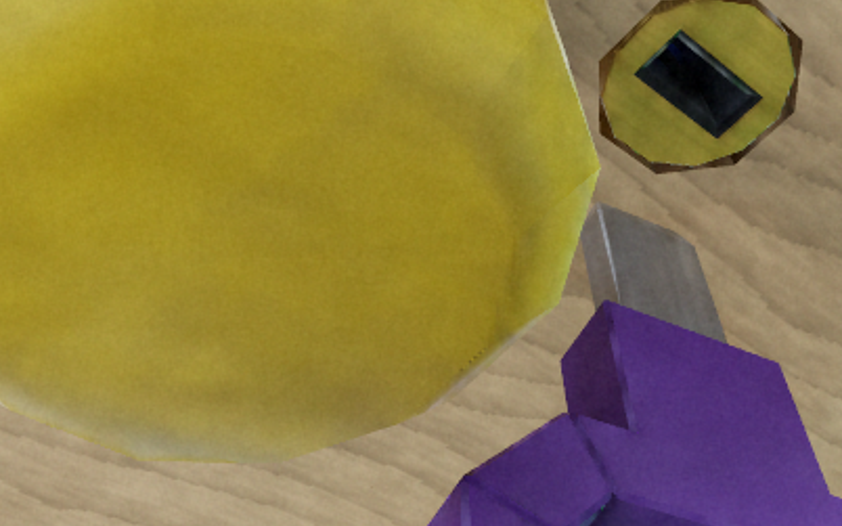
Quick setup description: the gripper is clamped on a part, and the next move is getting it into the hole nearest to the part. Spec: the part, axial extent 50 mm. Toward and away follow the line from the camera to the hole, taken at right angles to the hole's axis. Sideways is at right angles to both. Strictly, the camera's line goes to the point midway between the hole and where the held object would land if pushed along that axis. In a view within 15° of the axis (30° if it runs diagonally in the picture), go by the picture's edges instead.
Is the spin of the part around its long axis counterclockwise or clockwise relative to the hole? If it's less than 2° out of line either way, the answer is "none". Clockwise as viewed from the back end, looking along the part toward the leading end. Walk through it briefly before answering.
Across its leading end, its midline runs from (586, 203) to (677, 240)
Matched to the hole, that would run from (595, 194) to (668, 249)
So it's rolled about 15° counterclockwise
=> Counterclockwise

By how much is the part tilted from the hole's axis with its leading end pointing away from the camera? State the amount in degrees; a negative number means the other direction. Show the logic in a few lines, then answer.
Leading end at (632, 222)
20 mm back along its center line: (686, 415)
If it were straight, that would be at (701, 425)
The difference has a component of 13.7 px towards the camera
At about 10.17 px/mm, that's 13.7 / 10.17 = 1.3 mm
Its back end leans asin(1.3 / 20) = 4° that way, so its leading end points away from the camera
=> +4

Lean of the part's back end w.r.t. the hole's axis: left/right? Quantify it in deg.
2° left

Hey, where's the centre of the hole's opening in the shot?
(698, 87)

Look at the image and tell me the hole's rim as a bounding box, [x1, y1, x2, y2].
[641, 36, 753, 129]

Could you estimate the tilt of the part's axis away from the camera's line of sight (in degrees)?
38

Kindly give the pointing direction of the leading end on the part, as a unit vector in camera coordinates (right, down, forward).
[-0.12, -0.53, 0.84]

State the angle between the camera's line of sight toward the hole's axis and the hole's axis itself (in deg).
37

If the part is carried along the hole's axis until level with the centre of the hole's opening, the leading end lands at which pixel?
(590, 98)

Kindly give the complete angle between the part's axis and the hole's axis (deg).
4
